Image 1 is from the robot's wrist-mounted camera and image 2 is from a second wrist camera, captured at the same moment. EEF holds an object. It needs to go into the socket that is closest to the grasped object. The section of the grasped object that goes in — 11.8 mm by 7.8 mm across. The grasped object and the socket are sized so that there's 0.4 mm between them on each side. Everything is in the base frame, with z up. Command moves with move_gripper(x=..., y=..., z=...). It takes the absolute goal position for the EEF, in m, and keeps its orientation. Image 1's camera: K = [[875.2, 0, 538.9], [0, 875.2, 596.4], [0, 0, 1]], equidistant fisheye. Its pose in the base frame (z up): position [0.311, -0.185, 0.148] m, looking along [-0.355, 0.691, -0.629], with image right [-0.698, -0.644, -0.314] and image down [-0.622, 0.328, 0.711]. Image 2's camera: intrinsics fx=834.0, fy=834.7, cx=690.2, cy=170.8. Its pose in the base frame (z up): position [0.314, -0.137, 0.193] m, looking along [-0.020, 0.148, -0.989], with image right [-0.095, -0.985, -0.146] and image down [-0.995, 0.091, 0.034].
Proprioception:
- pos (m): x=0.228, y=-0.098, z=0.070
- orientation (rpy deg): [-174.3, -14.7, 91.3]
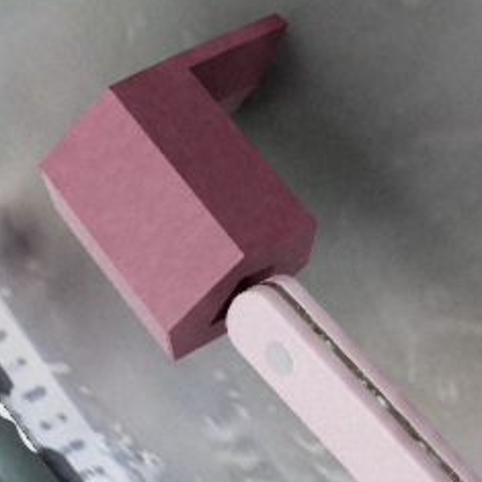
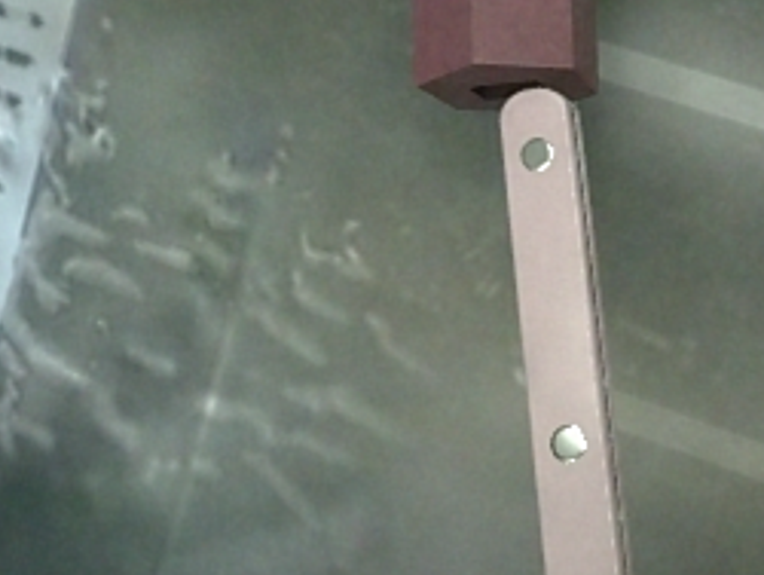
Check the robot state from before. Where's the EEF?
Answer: x=0.228, y=-0.098, z=0.070
